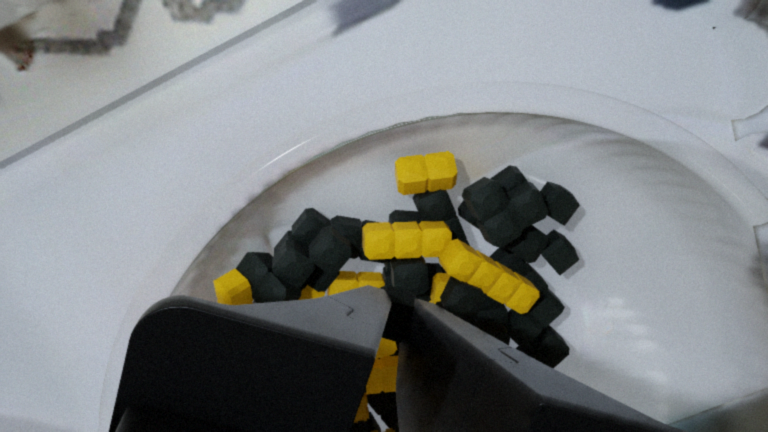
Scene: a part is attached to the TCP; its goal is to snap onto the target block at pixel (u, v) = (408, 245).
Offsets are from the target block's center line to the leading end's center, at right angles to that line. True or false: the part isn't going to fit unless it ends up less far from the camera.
False

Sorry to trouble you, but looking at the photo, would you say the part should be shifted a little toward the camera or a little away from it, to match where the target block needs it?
away

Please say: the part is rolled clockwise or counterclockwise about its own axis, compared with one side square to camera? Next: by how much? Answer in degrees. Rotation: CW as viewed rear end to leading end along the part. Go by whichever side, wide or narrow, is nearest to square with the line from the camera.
17 degrees clockwise

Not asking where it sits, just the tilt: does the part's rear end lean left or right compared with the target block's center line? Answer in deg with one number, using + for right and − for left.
-8
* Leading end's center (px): (393, 306)
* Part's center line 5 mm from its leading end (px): (393, 317)
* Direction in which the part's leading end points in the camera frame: [0.02, -0.37, 0.93]
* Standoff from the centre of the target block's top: 35 mm
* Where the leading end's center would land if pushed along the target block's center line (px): (375, 245)
